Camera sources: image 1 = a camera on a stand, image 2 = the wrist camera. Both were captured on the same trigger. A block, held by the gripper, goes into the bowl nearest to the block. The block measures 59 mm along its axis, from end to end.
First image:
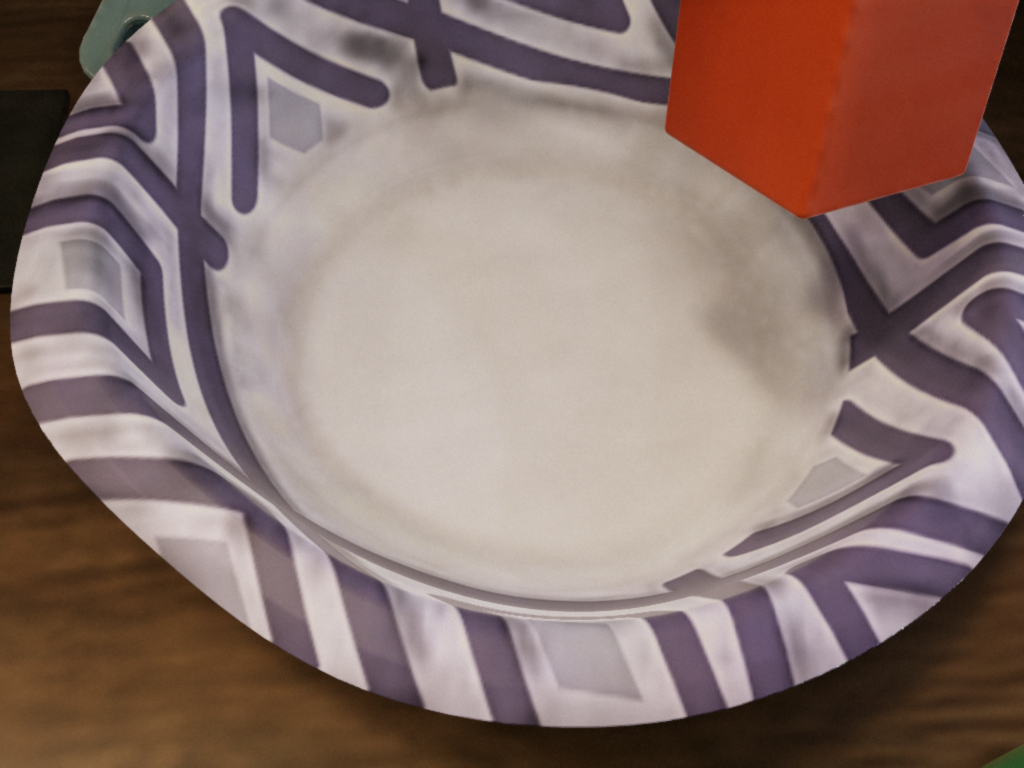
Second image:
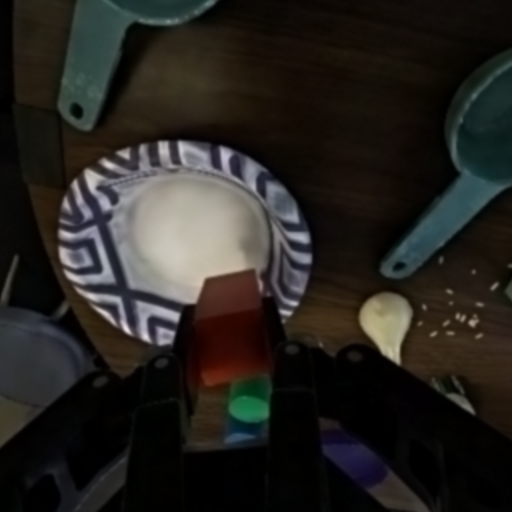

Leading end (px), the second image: (235, 297)
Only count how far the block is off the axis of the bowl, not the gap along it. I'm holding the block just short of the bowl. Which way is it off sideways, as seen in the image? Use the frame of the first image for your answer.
Right.
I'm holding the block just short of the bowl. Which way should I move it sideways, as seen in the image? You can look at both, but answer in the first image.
Left.
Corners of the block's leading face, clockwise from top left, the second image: (204, 277), (255, 267), (265, 315), (215, 325)
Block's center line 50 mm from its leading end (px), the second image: (232, 337)
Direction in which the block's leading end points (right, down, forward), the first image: [-0.03, 0.80, 0.60]
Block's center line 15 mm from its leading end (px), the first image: (832, 48)
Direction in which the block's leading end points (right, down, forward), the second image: [0.01, -0.19, 0.98]
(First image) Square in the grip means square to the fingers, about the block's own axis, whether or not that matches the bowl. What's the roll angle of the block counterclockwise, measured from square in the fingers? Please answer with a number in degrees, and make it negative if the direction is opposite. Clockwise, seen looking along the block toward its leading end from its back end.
7
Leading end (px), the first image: (809, 155)
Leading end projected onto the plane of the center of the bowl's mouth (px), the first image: (784, 217)
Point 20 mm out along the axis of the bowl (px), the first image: (569, 96)
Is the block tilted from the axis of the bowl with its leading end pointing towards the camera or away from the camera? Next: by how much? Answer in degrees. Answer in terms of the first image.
Towards, 19°
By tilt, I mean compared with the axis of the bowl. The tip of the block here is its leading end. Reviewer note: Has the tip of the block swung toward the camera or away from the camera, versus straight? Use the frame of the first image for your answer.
The tip has swung 19° toward the camera.
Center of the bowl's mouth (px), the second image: (182, 266)
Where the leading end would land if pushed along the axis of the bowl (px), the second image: (237, 283)
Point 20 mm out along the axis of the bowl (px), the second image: (174, 287)
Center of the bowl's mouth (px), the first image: (555, 200)
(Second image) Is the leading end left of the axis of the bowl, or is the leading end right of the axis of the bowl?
Right
